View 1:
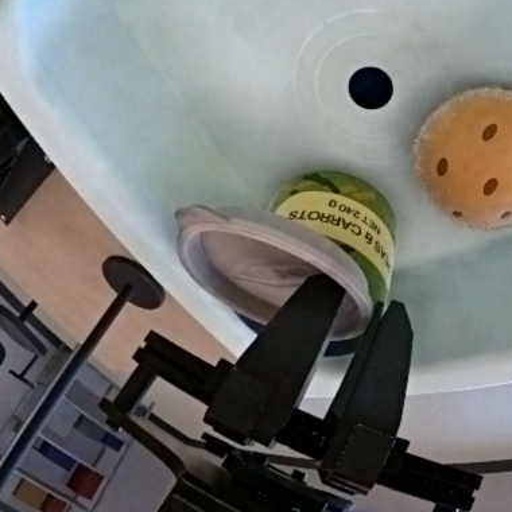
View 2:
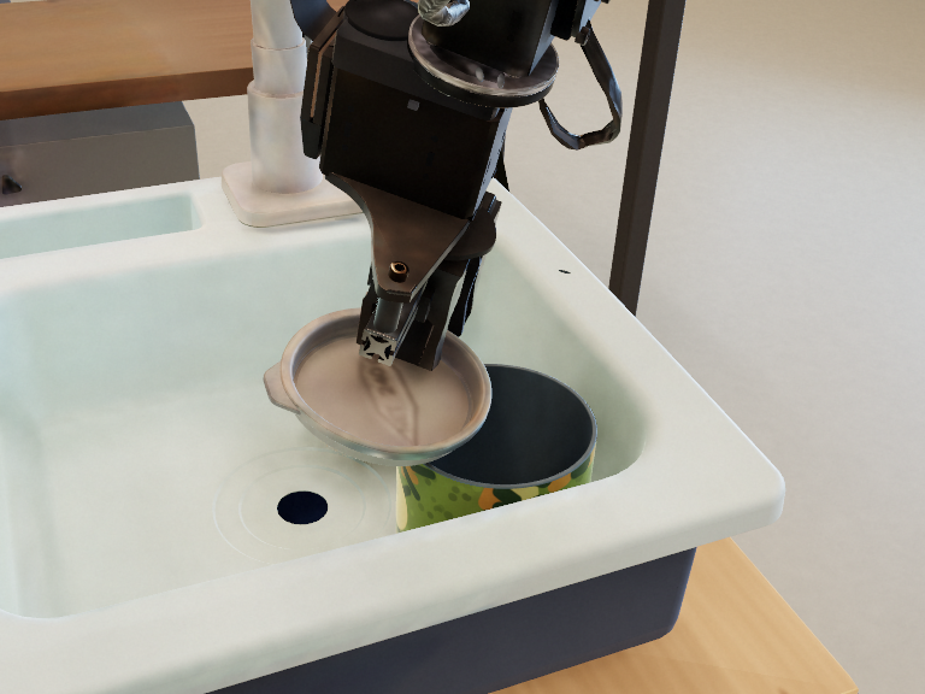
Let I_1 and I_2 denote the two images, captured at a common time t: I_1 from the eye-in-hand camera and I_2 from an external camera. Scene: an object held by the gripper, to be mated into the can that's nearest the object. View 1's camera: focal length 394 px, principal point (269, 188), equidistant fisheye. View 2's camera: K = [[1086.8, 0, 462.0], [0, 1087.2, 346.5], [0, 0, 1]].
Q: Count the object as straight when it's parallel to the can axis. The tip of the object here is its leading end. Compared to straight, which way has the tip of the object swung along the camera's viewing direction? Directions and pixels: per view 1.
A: Toward the camera
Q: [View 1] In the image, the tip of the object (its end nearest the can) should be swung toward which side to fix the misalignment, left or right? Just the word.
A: left
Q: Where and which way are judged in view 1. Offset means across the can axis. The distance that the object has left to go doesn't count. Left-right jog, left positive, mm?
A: -13.4 mm
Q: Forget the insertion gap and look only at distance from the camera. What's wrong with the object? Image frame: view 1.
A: Too close to the camera.
